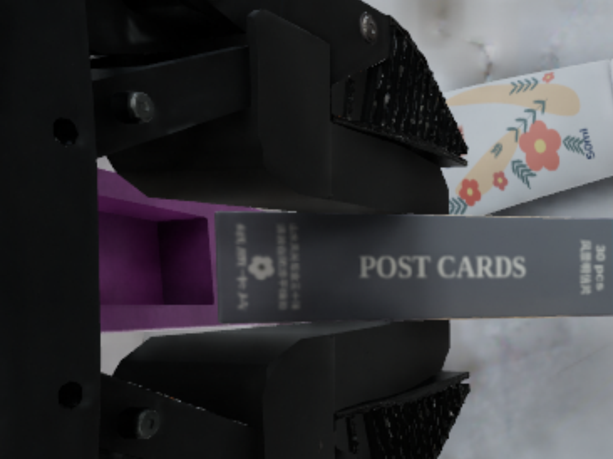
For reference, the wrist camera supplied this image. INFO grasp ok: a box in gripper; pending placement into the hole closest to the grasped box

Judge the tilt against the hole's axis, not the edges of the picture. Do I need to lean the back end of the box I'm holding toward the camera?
Yes.

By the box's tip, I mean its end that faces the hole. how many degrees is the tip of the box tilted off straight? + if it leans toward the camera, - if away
+17°

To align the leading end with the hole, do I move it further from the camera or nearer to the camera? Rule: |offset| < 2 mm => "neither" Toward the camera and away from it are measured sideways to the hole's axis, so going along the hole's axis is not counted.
Further

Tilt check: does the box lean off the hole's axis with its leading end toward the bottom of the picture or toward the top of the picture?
Up

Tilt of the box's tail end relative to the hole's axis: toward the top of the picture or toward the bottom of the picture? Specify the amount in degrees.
Down, 5°

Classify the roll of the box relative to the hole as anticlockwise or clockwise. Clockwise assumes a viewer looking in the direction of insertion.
Anticlockwise

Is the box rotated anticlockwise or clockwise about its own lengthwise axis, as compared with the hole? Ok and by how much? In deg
Anticlockwise, 3°
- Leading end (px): [237, 268]
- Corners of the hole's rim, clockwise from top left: [58, 186], [207, 217], [214, 304], [67, 304]
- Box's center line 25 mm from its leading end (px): [350, 267]
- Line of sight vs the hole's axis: 59°
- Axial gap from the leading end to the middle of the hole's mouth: 25 mm
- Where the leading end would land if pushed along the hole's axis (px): [130, 276]
